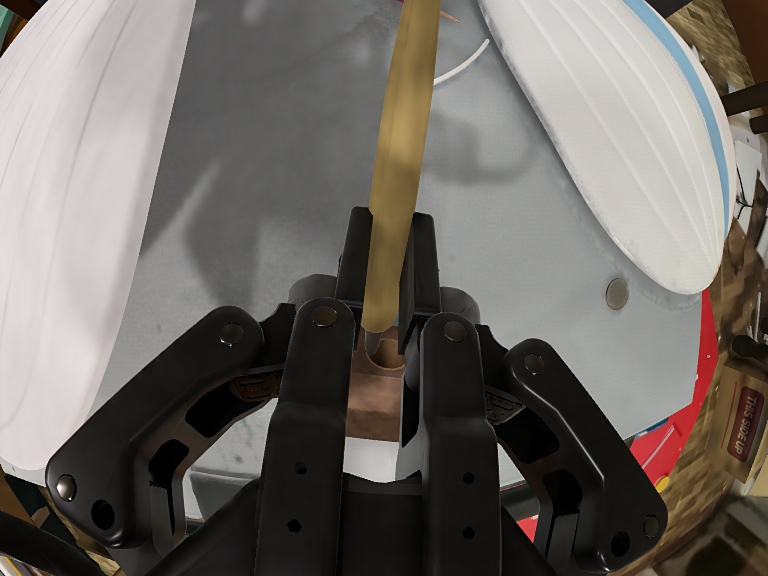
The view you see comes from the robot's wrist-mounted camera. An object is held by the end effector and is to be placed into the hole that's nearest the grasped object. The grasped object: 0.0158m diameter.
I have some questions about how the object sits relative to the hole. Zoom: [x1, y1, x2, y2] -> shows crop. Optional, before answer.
[280, 200, 480, 400]
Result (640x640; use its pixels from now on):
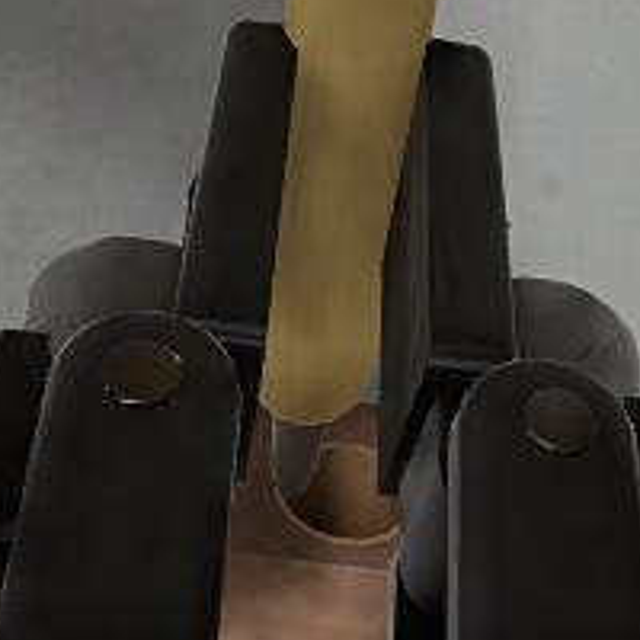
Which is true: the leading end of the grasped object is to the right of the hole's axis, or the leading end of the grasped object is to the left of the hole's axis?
left
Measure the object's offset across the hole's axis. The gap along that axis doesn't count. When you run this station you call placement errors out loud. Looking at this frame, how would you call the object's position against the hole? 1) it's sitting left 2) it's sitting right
1
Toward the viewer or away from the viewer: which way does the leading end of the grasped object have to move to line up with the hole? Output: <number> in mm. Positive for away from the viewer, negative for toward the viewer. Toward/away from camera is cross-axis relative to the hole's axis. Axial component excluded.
2.4
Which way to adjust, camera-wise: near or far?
Far.
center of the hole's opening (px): (347, 491)
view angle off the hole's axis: 46°
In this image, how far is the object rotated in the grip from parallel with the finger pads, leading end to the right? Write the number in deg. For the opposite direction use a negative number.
2
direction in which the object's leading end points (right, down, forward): [-0.12, 0.78, 0.62]
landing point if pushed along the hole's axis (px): (289, 495)
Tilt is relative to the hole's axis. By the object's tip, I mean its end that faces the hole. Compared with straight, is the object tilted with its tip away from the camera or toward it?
It's tilted with its tip away from the camera.
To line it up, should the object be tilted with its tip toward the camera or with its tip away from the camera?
Tilt it 5° with its tip toward the camera.
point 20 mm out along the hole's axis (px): (369, 373)
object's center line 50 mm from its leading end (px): (337, 158)
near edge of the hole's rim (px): (340, 538)
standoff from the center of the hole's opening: 1.2 mm
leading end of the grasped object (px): (290, 488)
